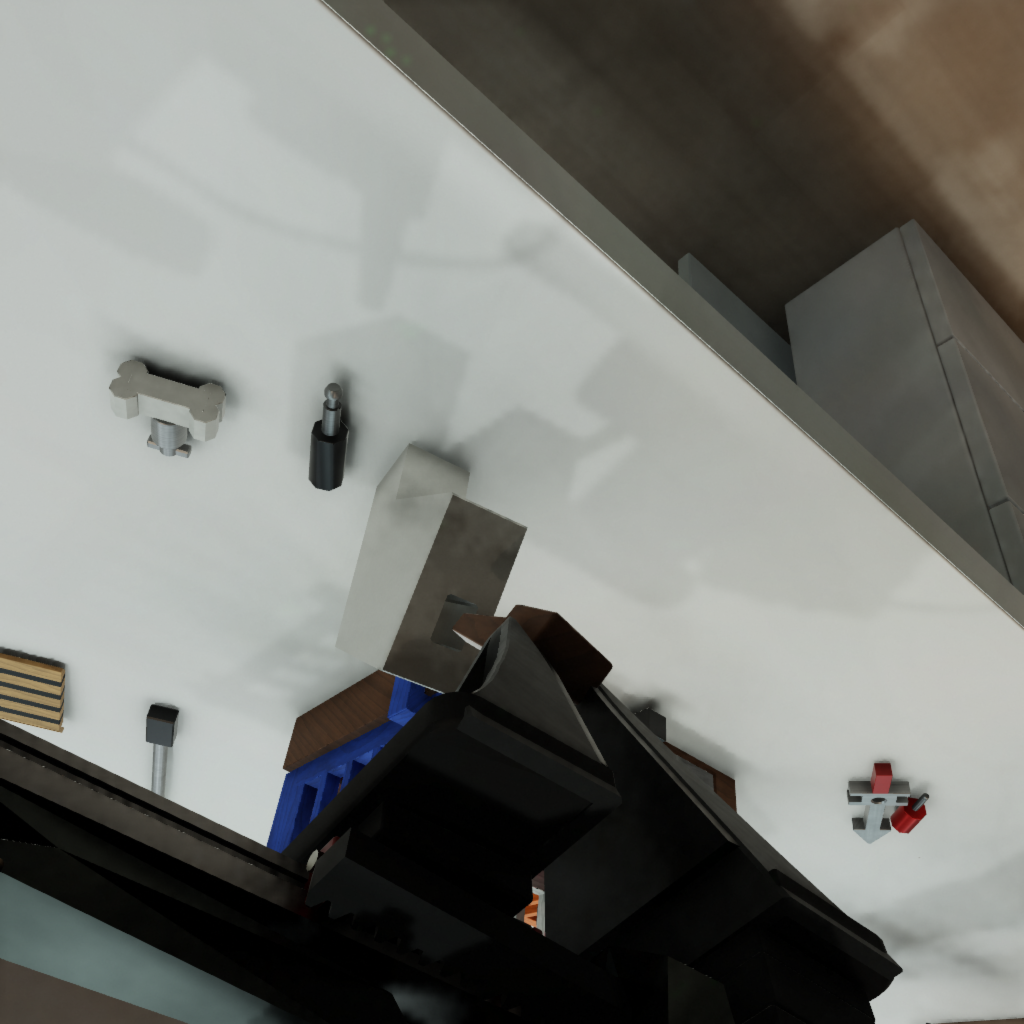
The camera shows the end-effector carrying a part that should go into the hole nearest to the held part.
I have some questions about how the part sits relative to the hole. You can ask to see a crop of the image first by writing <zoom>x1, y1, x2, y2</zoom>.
<zoom>360, 580, 480, 700</zoom>
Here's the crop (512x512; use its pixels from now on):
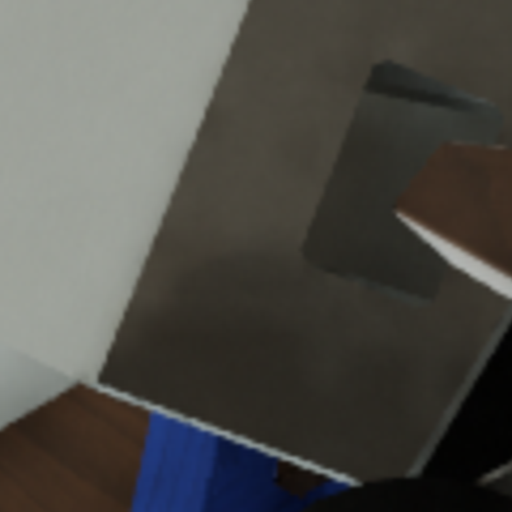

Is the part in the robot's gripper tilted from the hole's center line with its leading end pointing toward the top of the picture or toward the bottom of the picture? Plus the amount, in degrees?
1° up

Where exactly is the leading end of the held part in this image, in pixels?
(450, 202)

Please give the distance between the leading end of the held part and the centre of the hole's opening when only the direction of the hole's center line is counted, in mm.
18.4

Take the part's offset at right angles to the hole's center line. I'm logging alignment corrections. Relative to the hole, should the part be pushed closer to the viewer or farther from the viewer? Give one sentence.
It should be pushed farther from the viewer.

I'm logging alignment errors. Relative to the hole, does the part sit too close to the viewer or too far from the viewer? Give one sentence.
It sits too close to the viewer.

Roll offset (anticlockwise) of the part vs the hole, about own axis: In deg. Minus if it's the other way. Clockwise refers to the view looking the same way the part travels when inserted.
-18

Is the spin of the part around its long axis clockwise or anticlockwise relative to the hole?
Clockwise

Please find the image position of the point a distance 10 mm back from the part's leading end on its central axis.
(510, 221)

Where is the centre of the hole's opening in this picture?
(403, 183)

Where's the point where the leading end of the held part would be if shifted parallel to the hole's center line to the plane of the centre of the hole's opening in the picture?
(352, 176)
